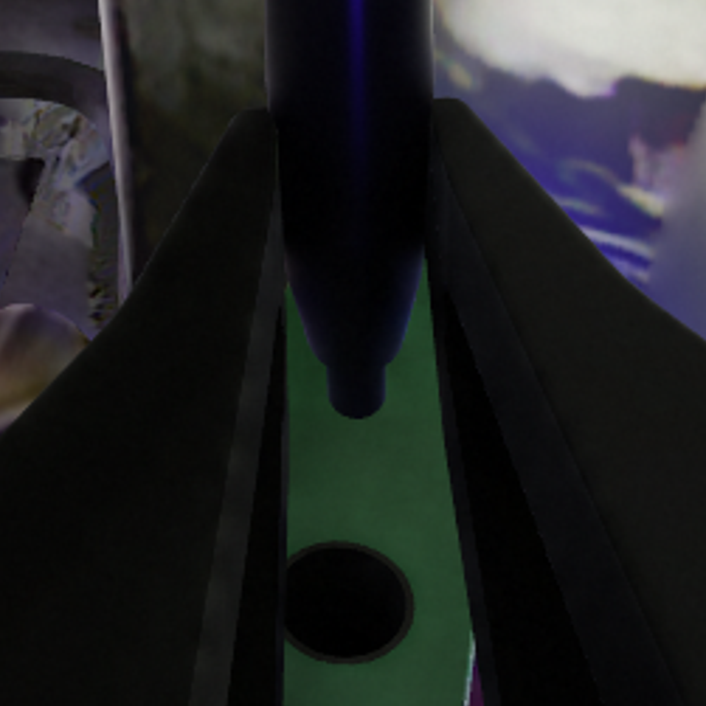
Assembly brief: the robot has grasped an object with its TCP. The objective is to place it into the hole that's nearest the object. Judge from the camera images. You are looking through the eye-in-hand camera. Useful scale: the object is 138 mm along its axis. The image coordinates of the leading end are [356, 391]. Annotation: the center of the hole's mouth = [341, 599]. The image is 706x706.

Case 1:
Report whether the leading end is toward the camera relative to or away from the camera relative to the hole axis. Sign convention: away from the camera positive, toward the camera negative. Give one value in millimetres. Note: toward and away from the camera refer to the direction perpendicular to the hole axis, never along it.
-0.2
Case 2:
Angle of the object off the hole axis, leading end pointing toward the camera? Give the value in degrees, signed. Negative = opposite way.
-16
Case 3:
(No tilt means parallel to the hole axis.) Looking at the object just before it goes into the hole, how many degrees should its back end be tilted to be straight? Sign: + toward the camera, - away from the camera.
-16°
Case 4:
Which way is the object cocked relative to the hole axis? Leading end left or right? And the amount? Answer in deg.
right, 3 deg
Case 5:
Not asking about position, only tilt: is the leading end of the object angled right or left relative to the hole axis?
right
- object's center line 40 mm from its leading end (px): [350, 102]
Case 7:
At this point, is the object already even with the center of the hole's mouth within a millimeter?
no
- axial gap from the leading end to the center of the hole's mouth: 27.0 mm
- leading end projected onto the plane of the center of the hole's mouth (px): [343, 602]
